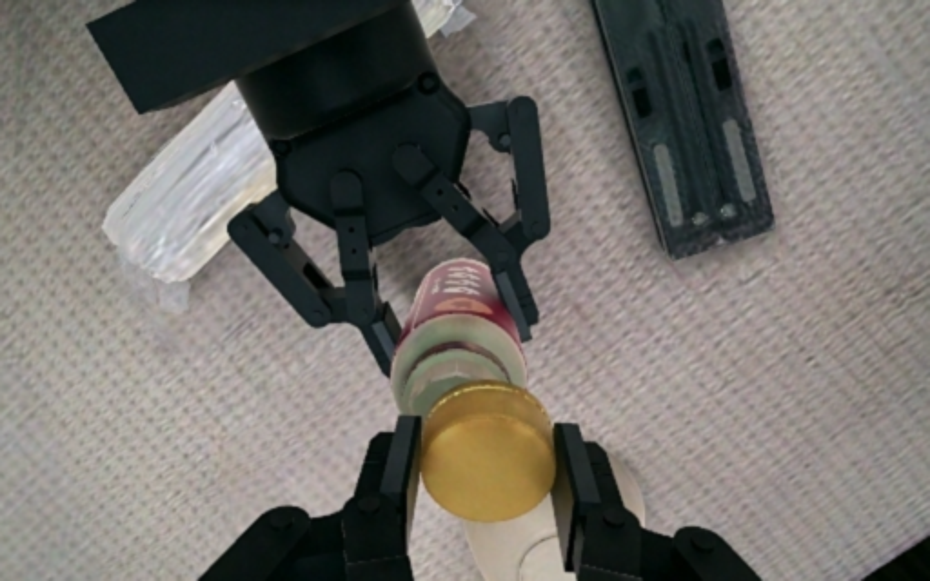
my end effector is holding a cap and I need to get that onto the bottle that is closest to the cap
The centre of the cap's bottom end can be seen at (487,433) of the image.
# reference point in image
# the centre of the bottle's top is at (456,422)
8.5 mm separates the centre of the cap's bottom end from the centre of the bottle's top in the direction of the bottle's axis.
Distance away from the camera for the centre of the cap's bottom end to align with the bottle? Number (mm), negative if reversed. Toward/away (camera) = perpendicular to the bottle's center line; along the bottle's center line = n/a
0.0
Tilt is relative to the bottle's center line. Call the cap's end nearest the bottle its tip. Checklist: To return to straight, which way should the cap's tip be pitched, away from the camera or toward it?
The tip should be pitched 12° away from the camera.
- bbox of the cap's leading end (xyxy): [423, 379, 552, 483]
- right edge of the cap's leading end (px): (552,434)
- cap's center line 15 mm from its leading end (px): (487,466)
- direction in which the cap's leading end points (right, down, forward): [0.03, -0.42, 0.91]
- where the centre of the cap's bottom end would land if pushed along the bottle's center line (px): (486,421)
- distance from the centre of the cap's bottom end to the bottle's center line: 9.7 mm
